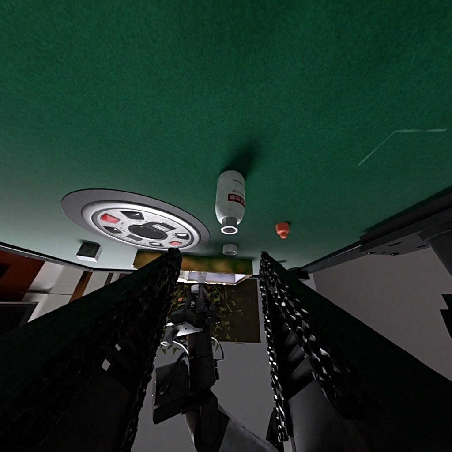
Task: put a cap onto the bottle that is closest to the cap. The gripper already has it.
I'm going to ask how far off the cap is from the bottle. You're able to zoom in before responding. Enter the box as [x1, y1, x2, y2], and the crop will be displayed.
[150, 250, 250, 350]
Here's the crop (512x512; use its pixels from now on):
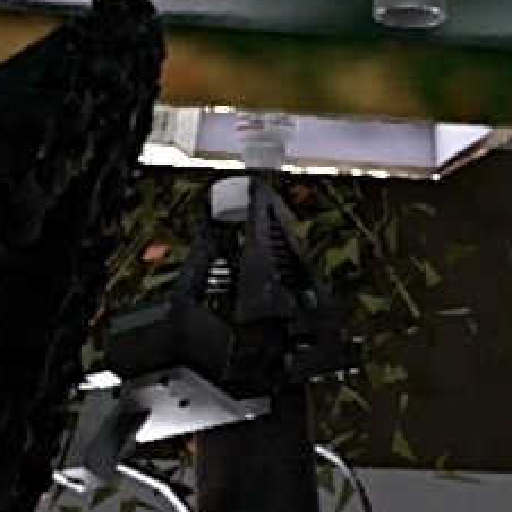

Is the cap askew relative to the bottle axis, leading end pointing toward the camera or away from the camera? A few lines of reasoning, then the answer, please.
If it were straight, the cap would be seen about 85° from end-on
It's seen about 72° from end-on
Its back end leans 85 - 72 = 13° toward the camera, so its leading end points away from the camera
Answer: Away

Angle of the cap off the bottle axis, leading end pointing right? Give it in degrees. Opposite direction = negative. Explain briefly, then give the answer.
Leading end at (238, 186)
10 mm back along its center line: (239, 204)
If it were straight, that would be at (236, 204)
The difference has a component of 2.5 px right
At about 1.78 px/mm, that's 2.5 / 1.78 = 1.4 mm
Its back end leans asin(1.4 / 10) = 8° that way, so its leading end points left
Answer: -8

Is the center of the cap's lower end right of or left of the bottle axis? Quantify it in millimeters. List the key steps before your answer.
Leading end at (238, 186), bottle at (262, 169)
Gap along the axis ≈ 8.7 mm
Pushed straight on, it lands at (240, 170)
Its miss has a component of 21.5 px left
Scale that way ≈ 1.75 px/mm
Offset = 21.5 / 1.75 = 12.3 mm
Answer: Left, 12.3 mm
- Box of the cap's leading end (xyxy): [212, 177, 265, 194]
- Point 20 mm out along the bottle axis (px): (258, 207)
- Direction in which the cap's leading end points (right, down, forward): [-0.14, -0.77, 0.62]
